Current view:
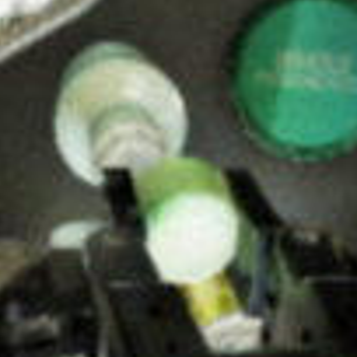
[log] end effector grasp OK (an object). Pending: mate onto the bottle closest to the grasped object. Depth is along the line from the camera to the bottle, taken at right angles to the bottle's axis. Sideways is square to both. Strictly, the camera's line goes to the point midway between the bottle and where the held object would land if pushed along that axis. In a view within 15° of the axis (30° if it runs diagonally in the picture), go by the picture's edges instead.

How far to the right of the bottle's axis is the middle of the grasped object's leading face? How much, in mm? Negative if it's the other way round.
7.1
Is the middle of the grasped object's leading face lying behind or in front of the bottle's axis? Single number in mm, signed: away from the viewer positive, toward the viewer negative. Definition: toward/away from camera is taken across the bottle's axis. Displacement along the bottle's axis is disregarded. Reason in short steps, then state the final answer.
Leading end at x=175, y=202, bottle at x=135, y=174
Gap along the axis ≈ 15.3 mm
Pushed straight on, it lands at x=167, y=185
Its miss has a component of 21.4 px away from the viewer
Scale that way ≈ 3.58 px/mm
Offset = 21.4 / 3.58 = 6.0 mm
So: 6.0
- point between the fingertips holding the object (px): x=171, y=204
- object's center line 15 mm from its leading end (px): x=186, y=233
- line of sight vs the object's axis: 30°
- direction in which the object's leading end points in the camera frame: [-0.01, -0.41, 0.91]
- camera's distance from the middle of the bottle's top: 18.2 cm
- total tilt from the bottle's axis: 10°
